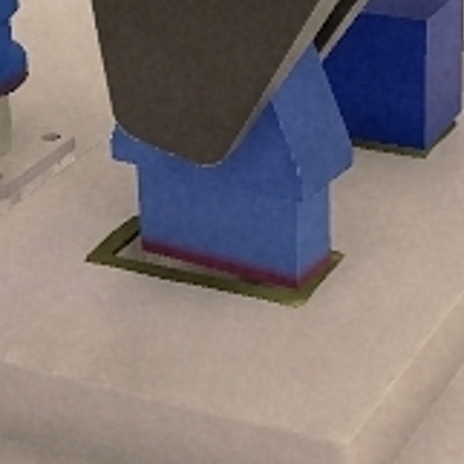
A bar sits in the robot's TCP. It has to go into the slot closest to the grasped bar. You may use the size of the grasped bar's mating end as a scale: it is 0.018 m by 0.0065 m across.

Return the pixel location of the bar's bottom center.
(235, 256)

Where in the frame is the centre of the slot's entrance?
(212, 256)

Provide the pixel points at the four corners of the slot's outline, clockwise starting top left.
(107, 254), (144, 223), (317, 258), (285, 291)

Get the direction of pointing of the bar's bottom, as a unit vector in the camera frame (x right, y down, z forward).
[0.02, 0.90, 0.44]

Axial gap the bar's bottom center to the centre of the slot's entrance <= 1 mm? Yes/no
yes

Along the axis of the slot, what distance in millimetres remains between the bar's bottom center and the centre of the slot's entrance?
0 mm

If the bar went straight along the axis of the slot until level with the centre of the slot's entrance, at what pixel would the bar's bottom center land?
(235, 260)

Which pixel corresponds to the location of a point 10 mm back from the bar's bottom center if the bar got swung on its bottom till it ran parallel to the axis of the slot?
(232, 164)

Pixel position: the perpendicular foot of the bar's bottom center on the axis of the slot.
(212, 252)

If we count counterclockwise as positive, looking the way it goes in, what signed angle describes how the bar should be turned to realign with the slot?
5.5°

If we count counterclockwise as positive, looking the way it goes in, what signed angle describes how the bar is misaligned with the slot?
-5.5°

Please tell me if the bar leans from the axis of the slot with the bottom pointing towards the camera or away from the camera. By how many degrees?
towards, 0.8°

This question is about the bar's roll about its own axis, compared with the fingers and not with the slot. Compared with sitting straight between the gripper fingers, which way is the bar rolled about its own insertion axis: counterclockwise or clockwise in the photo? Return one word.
clockwise
